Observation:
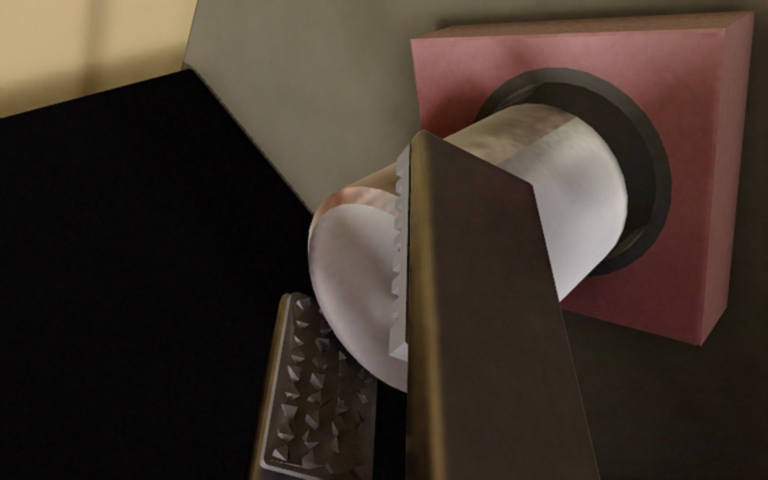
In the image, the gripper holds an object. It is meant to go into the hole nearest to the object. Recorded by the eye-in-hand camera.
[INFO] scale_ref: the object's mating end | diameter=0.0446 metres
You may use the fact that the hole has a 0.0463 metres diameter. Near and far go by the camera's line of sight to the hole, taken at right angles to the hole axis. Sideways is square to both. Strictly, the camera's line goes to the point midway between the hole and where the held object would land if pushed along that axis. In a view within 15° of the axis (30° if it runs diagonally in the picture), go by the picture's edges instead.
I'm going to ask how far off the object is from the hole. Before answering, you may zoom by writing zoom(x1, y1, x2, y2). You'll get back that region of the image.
zoom(298, 0, 768, 470)
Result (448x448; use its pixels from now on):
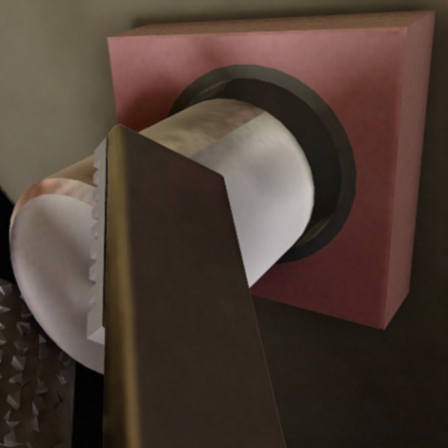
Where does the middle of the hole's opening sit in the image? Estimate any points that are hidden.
[248, 169]
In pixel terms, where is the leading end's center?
[231, 181]
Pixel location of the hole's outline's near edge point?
[320, 118]
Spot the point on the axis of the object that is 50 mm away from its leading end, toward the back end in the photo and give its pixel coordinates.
[112, 266]
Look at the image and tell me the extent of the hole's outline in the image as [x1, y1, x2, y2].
[171, 78, 340, 251]
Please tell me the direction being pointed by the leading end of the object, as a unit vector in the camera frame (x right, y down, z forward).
[0.66, -0.40, 0.64]
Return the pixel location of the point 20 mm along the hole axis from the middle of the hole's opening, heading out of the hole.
[207, 198]
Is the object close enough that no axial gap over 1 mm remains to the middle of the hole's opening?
yes
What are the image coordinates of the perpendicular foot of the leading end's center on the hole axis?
[246, 170]
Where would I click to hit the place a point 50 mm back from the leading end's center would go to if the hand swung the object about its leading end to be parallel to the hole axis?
[112, 265]
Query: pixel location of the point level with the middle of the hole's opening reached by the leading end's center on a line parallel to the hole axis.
[233, 180]
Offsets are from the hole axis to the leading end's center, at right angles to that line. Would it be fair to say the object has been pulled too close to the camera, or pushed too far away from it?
pushed
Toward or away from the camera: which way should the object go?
Toward the camera
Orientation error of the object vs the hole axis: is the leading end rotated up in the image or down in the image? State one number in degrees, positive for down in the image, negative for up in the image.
0
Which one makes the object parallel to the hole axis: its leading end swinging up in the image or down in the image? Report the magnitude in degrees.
0°
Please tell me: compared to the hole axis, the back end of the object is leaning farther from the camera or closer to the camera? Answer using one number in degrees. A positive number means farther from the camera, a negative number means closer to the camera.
0
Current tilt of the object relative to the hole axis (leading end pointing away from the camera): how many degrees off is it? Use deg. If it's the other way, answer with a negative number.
0
